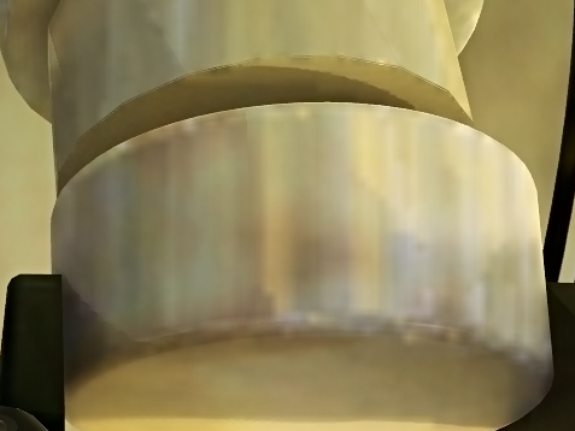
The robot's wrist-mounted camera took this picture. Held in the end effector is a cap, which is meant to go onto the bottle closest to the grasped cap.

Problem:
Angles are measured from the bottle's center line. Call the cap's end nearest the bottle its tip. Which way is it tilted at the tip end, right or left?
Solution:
right
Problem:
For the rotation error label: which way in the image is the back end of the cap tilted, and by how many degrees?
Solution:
Left, 5°
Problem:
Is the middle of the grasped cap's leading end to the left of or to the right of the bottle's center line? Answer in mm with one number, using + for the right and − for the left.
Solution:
2.5
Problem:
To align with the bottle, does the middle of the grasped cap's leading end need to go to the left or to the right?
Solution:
Left
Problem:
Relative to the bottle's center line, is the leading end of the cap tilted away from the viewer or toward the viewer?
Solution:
Toward
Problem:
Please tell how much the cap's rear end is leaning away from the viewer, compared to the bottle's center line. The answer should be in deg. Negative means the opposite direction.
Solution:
5
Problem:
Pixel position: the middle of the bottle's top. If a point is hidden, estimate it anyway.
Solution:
(264, 184)
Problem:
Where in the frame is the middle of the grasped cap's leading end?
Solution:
(288, 213)
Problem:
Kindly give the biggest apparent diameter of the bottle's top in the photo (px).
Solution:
421 px
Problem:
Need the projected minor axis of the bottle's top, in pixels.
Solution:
215 px
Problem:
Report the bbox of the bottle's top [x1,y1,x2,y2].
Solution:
[58, 56, 473, 281]
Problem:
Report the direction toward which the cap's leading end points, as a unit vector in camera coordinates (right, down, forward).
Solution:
[0.00, -0.93, 0.37]
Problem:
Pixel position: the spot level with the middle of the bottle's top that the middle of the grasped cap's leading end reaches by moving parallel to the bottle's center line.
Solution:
(283, 180)
